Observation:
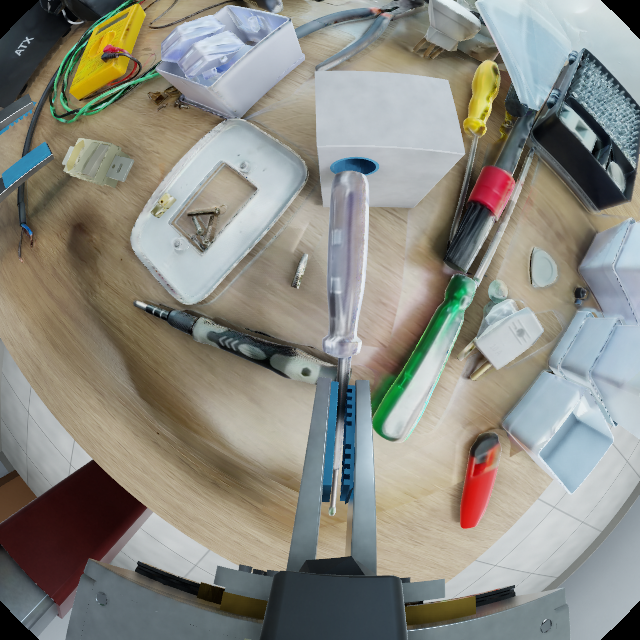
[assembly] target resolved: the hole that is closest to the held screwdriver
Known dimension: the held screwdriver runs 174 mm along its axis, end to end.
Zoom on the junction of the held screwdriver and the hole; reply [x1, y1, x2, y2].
[280, 130, 460, 310]
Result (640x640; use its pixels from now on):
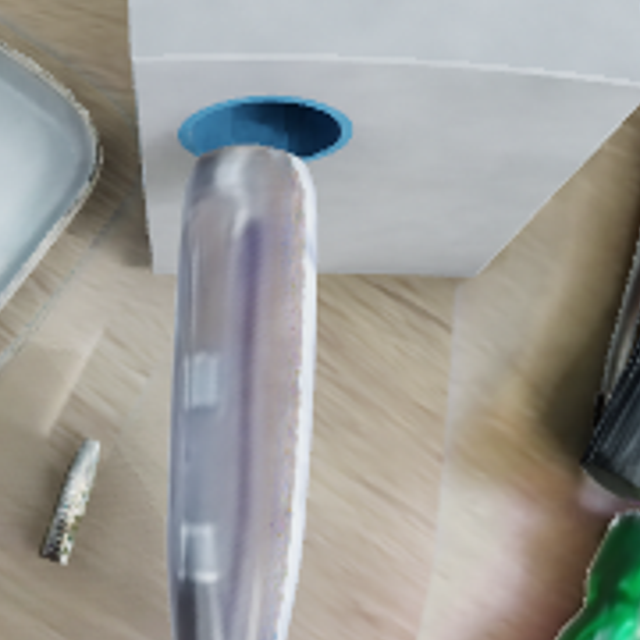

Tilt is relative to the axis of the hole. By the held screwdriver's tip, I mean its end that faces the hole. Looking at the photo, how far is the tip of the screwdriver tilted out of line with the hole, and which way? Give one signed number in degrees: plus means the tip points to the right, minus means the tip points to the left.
4°
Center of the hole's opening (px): (265, 134)
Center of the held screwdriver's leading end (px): (250, 159)
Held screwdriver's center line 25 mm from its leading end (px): (244, 344)
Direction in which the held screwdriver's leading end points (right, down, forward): [0.05, -0.99, -0.09]
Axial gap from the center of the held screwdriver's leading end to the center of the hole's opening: 3.6 mm
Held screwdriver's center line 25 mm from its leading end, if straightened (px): (259, 344)
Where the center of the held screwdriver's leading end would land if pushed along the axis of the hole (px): (249, 134)
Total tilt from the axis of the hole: 4°
